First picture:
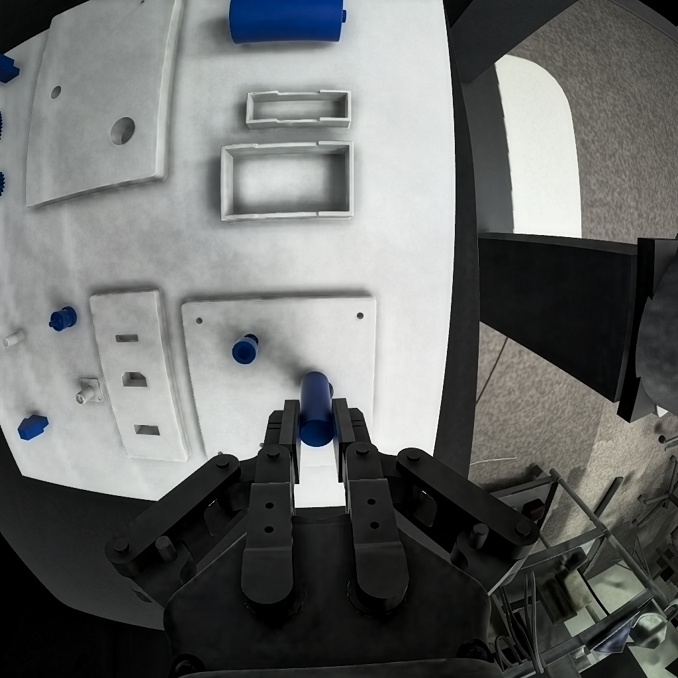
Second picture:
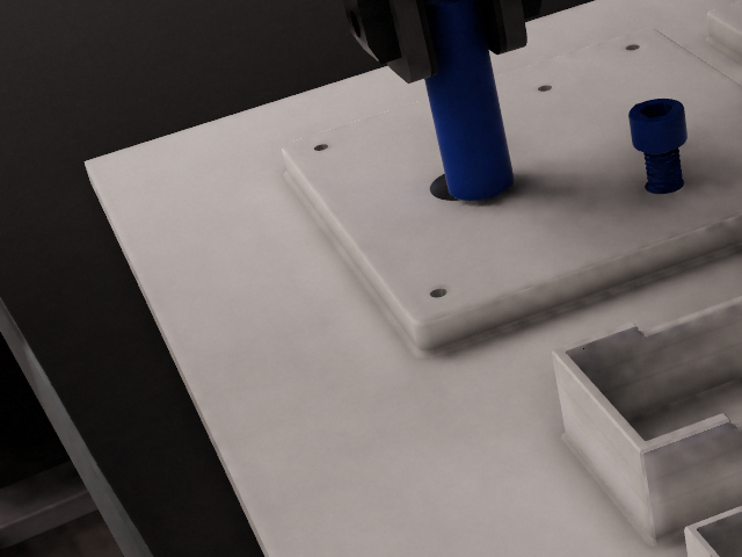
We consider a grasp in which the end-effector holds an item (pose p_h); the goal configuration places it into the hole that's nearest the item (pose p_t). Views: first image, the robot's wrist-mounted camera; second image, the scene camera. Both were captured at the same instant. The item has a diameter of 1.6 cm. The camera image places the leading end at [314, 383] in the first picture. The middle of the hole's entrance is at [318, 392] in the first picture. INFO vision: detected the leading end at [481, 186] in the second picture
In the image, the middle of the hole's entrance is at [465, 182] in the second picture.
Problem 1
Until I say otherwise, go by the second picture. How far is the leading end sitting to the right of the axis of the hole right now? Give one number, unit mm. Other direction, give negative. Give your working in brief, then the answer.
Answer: Leading end at [481, 186], hole at [465, 182]
Gap along the axis ≈ 0.7 mm
Pushed straight in, it lands at [482, 189]
Its miss has a component of 15.5 px to the right
Scale that way ≈ 4.15 px/mm
Offset = 15.5 / 4.15 = 3.7 mm
Answer: +3.7
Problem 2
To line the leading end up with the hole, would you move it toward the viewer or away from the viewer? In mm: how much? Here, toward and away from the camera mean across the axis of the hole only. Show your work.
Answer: The second picture: leading end at [481, 186], hole at [465, 182]
The first picture: leading end at [314, 383], hole at [318, 392]
Let g be the gap along the axis, d the offset away from the second picture's camera, and s the offset to the right in the second picture
s ≈ 3.8 mm
In the second picture it looks -1.7 mm out along the axis: 0.9 g + 0.45 d = -1.7
In the first picture it looks -5.2 mm out along the axis: 0.44 g + 0.85 d - 0.28 s = -5.2
Solving: g = 0.7 mm, d = -5.2 mm
Answer: away, 5.2 mm
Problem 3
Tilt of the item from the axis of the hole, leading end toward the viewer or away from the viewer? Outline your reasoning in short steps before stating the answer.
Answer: Leading end at [481, 186]
30 mm back along its center line: [457, 70]
If it were straight, that would be at [460, 73]
The difference has a component of 3.2 px away from the viewer
At about 1.68 px/mm, that's 3.2 / 1.68 = 1.9 mm
Its back end leans asin(1.9 / 30) = 4° that way, so its leading end points toward the viewer
Answer: toward
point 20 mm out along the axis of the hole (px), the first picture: [319, 408]
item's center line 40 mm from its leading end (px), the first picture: [316, 423]
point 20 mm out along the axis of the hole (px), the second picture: [450, 108]
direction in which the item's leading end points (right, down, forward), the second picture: [0.21, 0.88, 0.43]
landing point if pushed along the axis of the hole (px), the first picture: [314, 382]
